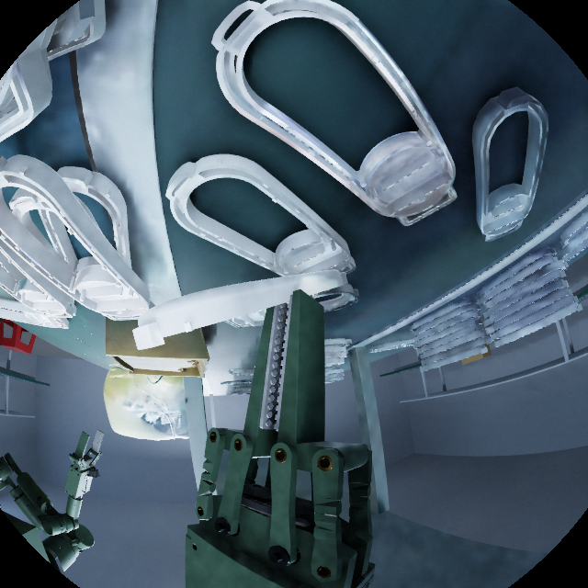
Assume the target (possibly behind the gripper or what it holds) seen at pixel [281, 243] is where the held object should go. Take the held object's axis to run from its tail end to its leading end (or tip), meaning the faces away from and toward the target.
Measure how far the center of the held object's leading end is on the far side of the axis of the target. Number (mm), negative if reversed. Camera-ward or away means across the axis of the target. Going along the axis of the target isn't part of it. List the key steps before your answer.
Leading end at (261, 286), target at (281, 243)
Gap along the axis ≈ 34.6 mm
Pushed straight on, it lands at (258, 242)
Its miss has a component of 3.2 px toward the camera
Scale that way ≈ 0.81 px/mm
Offset = 3.2 / 0.81 = 4.0 mm
So: -4.0
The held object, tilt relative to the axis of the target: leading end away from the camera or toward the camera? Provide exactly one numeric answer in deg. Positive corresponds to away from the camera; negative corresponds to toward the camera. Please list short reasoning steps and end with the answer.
If it were straight, the held object would be seen about 64° from end-on
It's seen about 86° from end-on
Its tail end leans 86 - 64 = 22° away from the camera, so its leading end points toward the camera
So: -22
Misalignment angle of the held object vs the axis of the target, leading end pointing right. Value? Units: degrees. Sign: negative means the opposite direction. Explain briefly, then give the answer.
Leading end at (261, 286)
10 mm back along its center line: (265, 301)
If it were straight, that would be at (262, 300)
The difference has a component of 2.6 px right
At about 1.57 px/mm, that's 2.6 / 1.57 = 1.7 mm
Its tail end leans asin(1.7 / 10) = 10° that way, so its leading end points left
So: -10
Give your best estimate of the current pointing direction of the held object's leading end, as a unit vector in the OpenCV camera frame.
[-0.27, -0.96, 0.01]
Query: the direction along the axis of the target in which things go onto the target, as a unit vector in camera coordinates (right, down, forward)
[-0.12, -0.91, 0.40]
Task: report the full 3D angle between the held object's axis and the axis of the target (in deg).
24°
